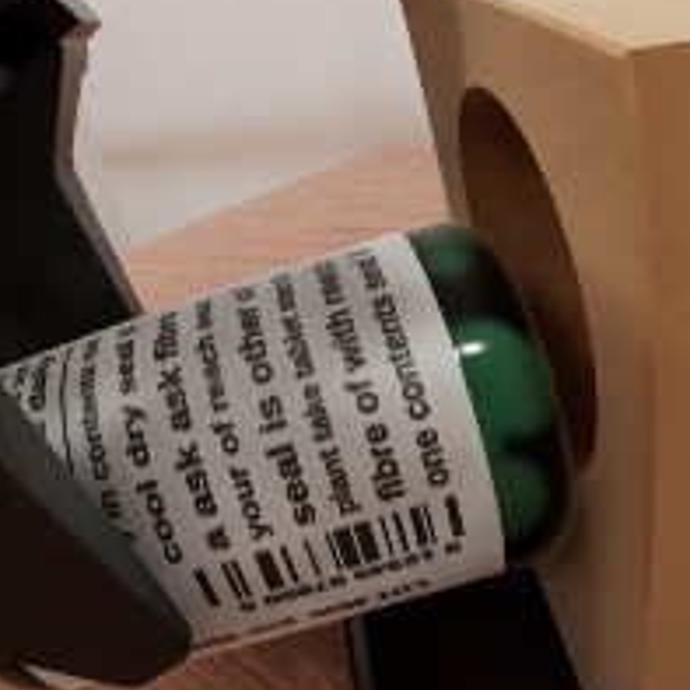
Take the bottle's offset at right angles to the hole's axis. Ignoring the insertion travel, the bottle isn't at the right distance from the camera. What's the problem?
It's too far from the camera.
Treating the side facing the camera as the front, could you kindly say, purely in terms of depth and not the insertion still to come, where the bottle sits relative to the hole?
Behind it
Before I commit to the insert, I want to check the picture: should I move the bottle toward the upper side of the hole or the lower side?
Move it toward the upper side in the picture.
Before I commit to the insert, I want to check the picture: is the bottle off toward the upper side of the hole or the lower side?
It's off toward the lower side in the picture.
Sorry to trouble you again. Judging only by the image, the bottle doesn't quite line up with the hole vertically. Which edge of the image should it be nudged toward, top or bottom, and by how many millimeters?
Top, 12.8 mm
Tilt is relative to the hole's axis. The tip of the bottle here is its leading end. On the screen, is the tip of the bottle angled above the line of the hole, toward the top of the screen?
Yes
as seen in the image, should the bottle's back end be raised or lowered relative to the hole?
it should be raised.
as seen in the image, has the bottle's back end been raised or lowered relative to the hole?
it's been lowered.
